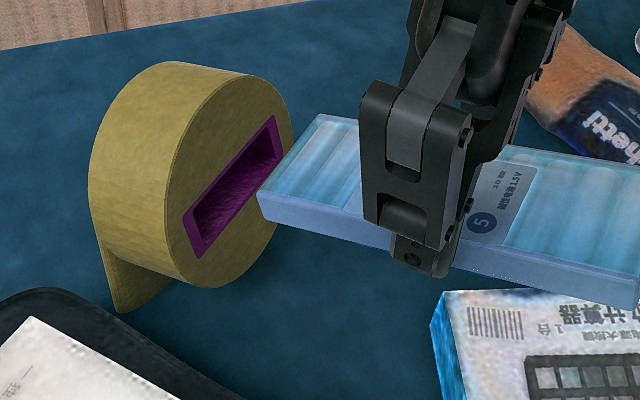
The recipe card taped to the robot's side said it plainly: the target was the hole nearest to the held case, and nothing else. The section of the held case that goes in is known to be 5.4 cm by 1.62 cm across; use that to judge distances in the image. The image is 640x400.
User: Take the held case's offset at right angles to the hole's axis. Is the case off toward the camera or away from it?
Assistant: away
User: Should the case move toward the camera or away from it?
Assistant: toward
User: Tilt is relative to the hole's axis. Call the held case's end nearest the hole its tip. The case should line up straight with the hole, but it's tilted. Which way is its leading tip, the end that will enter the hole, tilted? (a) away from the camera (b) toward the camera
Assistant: a
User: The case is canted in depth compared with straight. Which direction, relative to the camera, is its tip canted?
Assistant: Away from the camera
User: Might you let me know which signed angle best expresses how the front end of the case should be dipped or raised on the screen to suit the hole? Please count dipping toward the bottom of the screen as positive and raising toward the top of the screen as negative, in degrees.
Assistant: -2.3°
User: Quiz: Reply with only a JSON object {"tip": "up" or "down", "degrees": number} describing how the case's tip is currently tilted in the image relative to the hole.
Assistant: {"tip": "down", "degrees": 2.3}
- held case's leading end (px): (291, 164)
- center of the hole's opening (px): (237, 184)
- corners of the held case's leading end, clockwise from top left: (317, 112), (324, 138), (263, 220), (252, 193)
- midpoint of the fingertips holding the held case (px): (452, 200)
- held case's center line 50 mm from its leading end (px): (397, 185)
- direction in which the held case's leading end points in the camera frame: [-0.85, -0.19, 0.49]
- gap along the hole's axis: 22.3 mm
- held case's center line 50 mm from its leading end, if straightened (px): (398, 191)
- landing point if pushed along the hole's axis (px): (247, 153)
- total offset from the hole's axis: 14.1 mm
